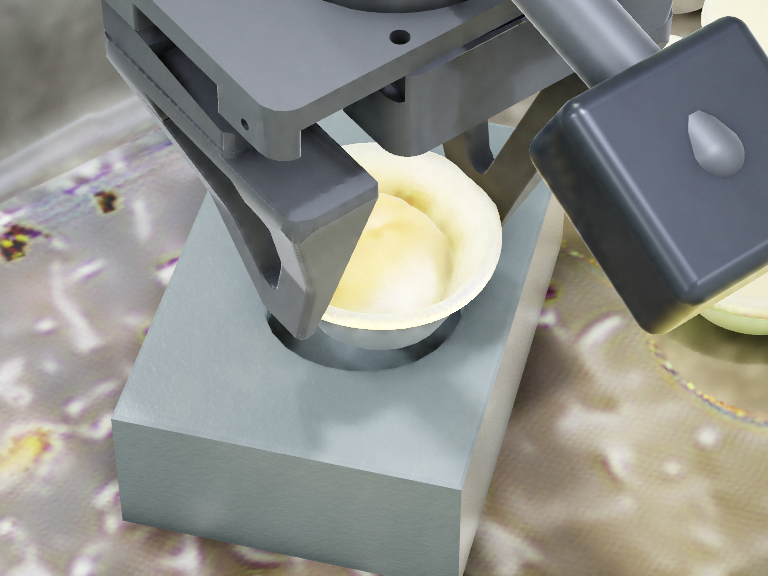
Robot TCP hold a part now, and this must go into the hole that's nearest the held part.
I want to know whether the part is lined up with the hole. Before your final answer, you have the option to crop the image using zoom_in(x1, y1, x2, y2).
zoom_in(160, 106, 630, 576)
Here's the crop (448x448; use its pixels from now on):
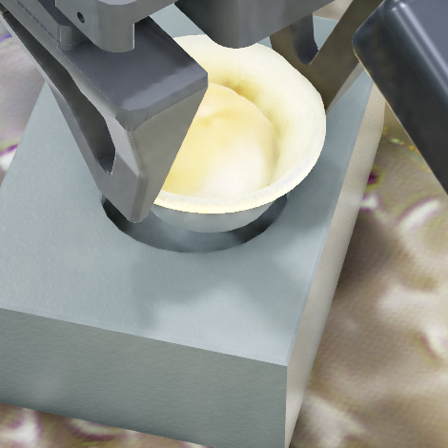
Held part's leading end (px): [208, 182]
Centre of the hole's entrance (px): [193, 178]
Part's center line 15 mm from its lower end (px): [209, 139]
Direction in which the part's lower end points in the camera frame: [-0.02, 0.66, 0.75]
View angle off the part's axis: 41.4 deg
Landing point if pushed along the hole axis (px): [208, 188]

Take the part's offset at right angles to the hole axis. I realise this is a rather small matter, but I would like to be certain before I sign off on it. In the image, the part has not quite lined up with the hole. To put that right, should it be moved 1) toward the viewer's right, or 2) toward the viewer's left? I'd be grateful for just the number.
2

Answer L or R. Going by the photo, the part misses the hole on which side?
R

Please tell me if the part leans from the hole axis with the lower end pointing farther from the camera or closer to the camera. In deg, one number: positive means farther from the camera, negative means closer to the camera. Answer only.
0.8

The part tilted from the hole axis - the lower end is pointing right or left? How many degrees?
0.9 deg left

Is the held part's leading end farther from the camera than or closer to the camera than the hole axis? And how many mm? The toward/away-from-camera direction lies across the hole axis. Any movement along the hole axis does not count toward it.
3 mm closer

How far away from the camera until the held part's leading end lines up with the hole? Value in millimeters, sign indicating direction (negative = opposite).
3
